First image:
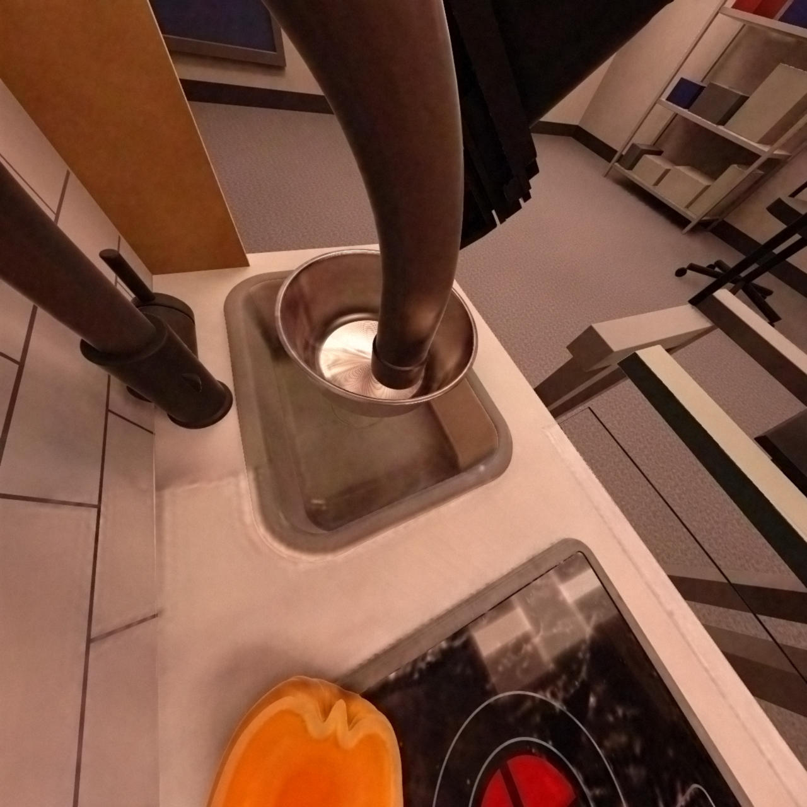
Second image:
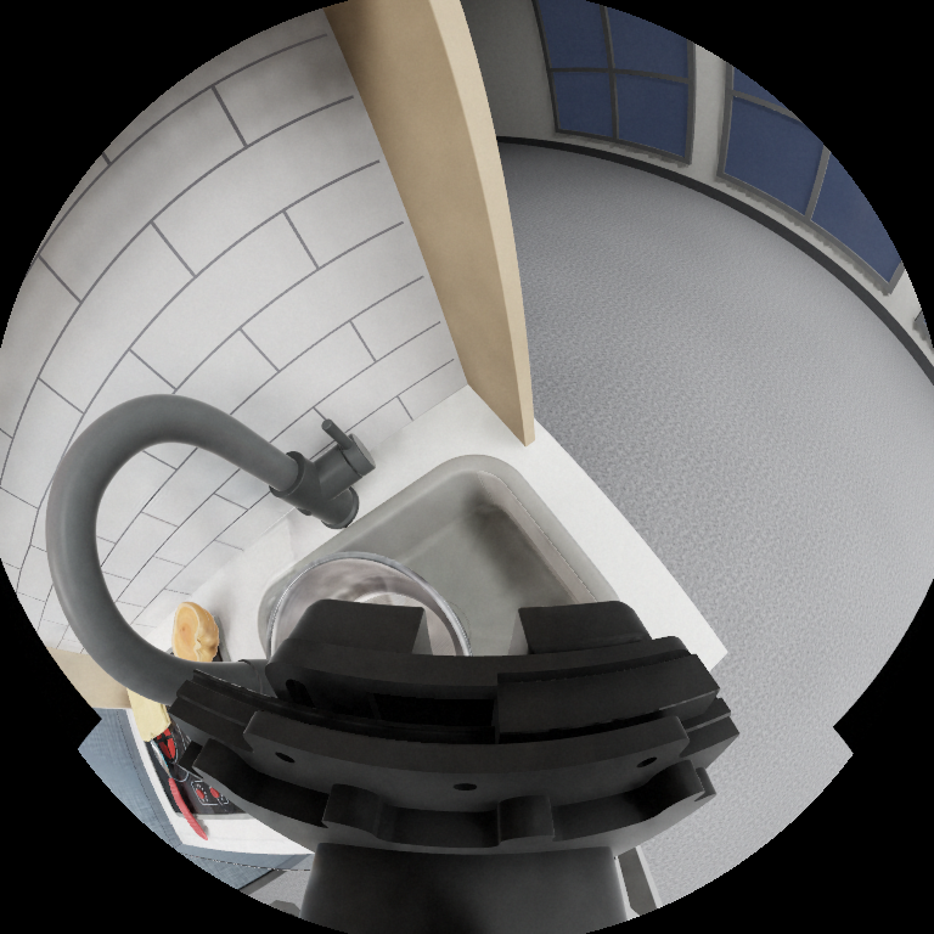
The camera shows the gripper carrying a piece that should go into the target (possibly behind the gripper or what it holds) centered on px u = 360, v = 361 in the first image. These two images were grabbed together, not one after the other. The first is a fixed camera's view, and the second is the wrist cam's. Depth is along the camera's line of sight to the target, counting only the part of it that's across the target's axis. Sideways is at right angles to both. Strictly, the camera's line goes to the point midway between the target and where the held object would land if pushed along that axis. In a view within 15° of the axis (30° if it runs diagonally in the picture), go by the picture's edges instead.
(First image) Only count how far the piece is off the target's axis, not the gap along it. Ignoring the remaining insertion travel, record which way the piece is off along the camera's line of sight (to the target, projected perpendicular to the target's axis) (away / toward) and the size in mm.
Toward, 5 mm

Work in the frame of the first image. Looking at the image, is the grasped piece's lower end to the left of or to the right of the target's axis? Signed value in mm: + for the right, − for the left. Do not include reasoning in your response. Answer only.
11

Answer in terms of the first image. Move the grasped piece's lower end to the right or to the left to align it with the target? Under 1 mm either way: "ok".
left

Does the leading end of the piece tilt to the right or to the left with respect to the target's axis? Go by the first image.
left

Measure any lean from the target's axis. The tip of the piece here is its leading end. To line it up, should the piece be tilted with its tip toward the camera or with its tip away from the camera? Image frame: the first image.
Tilt it 2° with its tip toward the camera.

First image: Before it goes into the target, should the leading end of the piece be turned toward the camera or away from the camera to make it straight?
toward
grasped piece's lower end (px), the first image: (375,360)
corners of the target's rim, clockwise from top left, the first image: (229,282), (398,264), (513,454), (283,557)
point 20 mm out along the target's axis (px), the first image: (360,345)
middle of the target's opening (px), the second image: (404,636)
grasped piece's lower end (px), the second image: (393,656)
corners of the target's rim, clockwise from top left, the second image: (255,606), (478,448), (629,638), (344,789)
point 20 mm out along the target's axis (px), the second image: (391,638)
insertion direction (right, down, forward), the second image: [0.21, 0.41, 0.89]
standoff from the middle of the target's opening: 10 mm
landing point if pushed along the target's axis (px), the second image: (400,654)
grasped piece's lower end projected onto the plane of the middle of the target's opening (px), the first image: (374,368)
